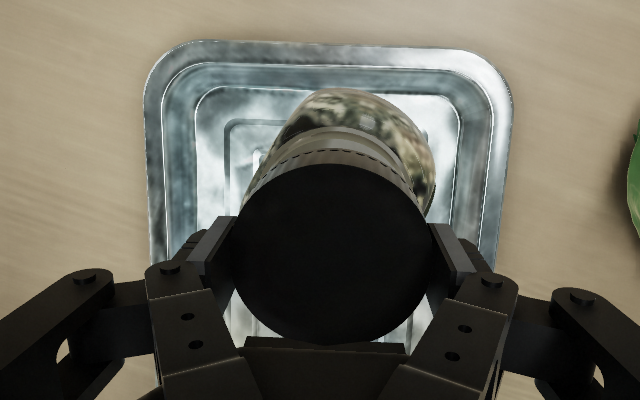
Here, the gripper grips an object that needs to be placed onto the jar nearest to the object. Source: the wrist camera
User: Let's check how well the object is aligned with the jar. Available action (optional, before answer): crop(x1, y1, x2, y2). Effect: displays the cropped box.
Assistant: crop(150, 70, 480, 400)
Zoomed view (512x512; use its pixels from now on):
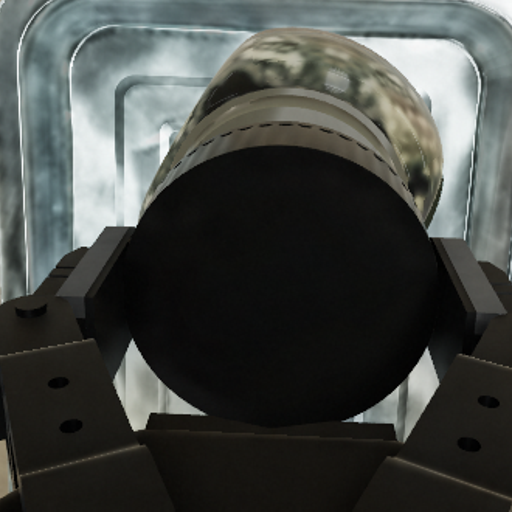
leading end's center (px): [282, 260]
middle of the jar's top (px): [284, 225]
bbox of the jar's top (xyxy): [167, 105, 402, 336]
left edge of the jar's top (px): [166, 216]
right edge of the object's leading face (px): [425, 270]
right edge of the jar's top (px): [403, 233]
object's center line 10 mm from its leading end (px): [281, 279]
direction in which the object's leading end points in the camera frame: [0.05, -0.33, 0.94]
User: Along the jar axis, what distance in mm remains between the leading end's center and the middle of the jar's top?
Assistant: Hard to tell when looking along the axis: roughly 0 to 12 mm. A side view would settle it.
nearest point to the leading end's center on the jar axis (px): [283, 235]
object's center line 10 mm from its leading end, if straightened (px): [281, 274]
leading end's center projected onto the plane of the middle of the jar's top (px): [283, 248]
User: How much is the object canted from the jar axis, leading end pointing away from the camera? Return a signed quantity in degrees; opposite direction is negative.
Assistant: -7
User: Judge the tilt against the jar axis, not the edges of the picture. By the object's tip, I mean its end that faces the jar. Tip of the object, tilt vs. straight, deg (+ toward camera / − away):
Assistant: 7°
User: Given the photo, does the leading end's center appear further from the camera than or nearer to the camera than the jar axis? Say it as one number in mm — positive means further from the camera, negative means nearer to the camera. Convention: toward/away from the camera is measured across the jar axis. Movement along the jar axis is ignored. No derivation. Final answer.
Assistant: 5.6
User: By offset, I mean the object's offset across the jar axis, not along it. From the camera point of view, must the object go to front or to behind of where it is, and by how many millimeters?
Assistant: To front, 5.6 mm
